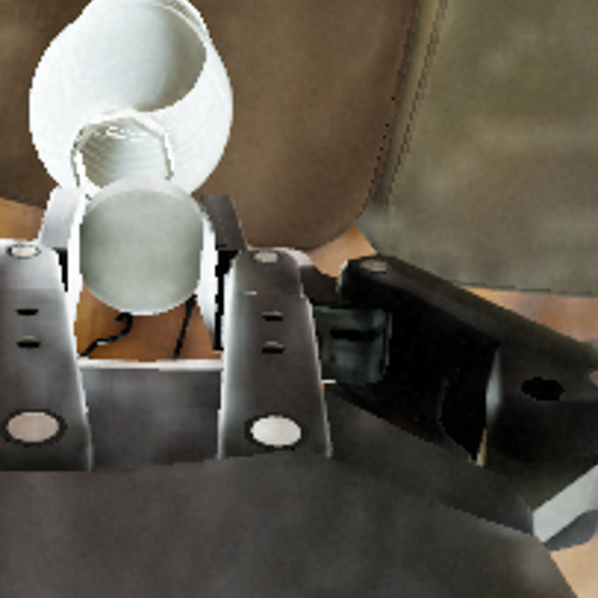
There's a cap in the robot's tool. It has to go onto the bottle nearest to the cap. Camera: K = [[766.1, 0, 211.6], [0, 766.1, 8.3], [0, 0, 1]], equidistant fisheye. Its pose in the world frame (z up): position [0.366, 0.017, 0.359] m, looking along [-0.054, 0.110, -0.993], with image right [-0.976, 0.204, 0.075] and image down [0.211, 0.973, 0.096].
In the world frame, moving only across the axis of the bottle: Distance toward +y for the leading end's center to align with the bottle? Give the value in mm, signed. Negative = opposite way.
-15.4

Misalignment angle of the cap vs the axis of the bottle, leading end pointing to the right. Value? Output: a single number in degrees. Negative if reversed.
-1

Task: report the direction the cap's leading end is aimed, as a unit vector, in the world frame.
[0.02, 0.02, -1.00]

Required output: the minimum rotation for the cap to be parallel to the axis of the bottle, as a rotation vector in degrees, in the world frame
[-1, 1, 0]

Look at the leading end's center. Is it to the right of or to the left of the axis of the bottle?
right

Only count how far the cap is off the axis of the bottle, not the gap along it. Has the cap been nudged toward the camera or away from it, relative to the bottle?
Away from it

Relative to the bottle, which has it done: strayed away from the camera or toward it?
away

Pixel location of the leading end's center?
[142, 236]

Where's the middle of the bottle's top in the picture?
[121, 166]

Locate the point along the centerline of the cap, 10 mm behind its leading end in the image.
[142, 252]

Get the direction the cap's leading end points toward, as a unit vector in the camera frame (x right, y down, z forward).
[-0.09, -0.07, 0.99]

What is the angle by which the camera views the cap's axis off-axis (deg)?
21°

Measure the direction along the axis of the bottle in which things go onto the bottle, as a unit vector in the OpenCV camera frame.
[-0.08, -0.10, 0.99]

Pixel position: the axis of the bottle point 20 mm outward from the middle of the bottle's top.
[117, 194]

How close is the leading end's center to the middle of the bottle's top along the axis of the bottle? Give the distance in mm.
7.1 mm

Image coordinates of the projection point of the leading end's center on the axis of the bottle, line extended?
[120, 175]

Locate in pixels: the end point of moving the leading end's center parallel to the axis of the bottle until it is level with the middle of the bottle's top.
[142, 225]
